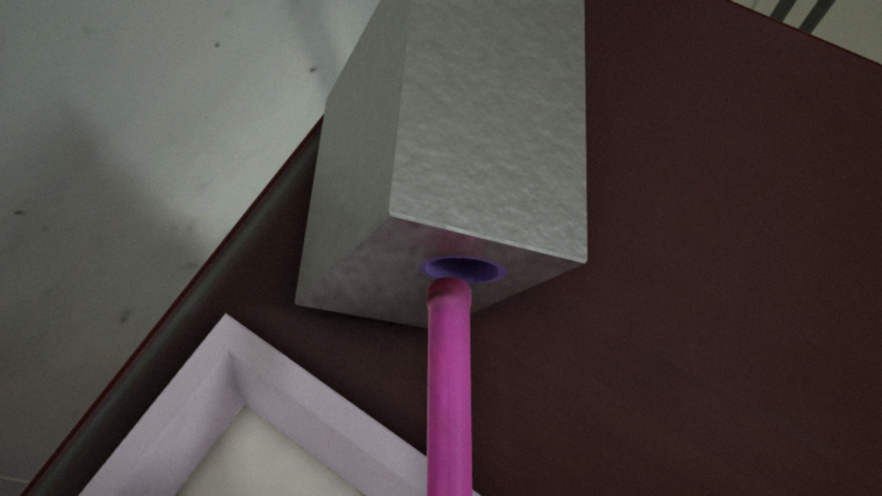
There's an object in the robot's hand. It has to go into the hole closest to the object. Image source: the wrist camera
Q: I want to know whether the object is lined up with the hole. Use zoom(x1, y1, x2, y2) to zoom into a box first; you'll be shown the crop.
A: zoom(310, 230, 550, 470)
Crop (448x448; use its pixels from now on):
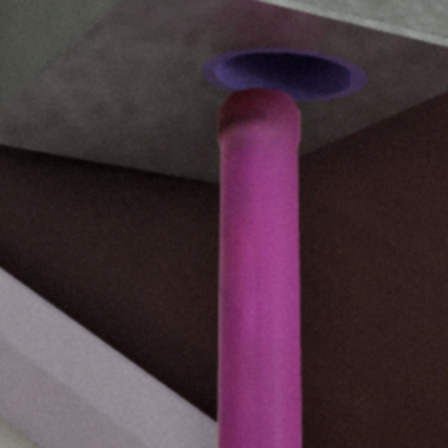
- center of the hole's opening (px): [284, 76]
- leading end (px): [258, 97]
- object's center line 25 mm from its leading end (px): [259, 371]
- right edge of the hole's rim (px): [354, 80]
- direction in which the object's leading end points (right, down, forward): [0.00, -0.93, 0.36]
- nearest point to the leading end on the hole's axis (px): [282, 105]
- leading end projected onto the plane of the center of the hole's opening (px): [260, 68]
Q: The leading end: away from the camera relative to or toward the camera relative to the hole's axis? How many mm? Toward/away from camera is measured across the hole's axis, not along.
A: toward, 1.9 mm
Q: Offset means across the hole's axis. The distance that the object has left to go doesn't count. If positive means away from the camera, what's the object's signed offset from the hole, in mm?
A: -1.9 mm
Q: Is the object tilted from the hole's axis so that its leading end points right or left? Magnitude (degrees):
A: left, 4°
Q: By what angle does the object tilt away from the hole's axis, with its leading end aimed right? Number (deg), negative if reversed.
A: -4
